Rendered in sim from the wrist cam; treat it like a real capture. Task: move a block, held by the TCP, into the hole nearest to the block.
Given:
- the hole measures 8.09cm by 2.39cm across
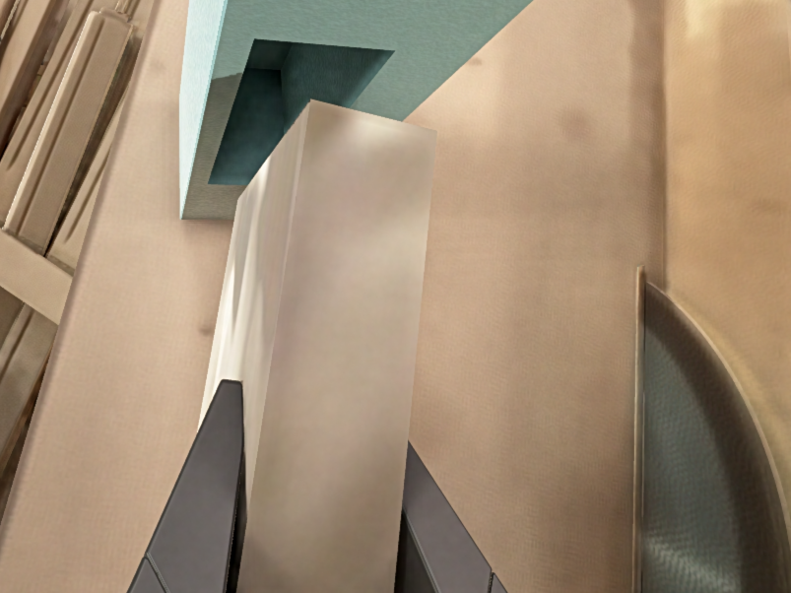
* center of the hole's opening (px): [275, 135]
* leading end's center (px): [310, 174]
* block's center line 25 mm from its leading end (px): [295, 279]
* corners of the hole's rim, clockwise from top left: [254, 38], [395, 50], [286, 185], [207, 184]
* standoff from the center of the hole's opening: 8.0 mm
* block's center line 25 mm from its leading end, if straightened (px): [317, 280]
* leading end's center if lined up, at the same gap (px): [277, 168]
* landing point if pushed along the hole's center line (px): [308, 142]
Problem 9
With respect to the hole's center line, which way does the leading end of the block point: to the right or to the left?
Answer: right
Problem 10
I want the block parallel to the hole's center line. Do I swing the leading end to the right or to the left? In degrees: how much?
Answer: 11° left
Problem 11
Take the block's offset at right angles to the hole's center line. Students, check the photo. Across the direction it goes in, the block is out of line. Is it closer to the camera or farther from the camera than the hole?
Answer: Farther
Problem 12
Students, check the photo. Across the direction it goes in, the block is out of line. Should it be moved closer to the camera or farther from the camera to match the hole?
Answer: Closer
